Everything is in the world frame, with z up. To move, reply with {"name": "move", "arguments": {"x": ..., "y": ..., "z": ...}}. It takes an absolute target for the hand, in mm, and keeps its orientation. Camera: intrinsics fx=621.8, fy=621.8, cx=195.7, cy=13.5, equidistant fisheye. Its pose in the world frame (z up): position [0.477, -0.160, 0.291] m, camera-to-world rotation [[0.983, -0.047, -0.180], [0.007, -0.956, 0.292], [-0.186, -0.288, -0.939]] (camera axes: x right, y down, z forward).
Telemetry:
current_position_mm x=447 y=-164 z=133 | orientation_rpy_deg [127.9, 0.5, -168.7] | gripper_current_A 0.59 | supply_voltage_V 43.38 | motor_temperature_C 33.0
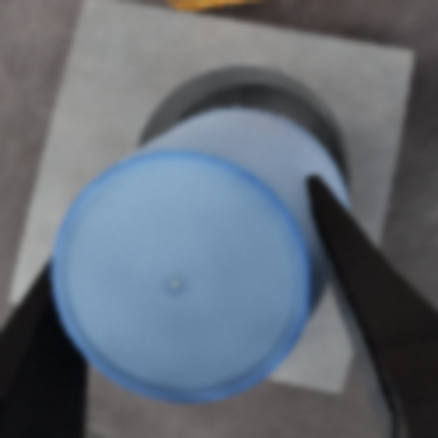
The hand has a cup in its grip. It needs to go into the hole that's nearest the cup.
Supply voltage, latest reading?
43.38 V
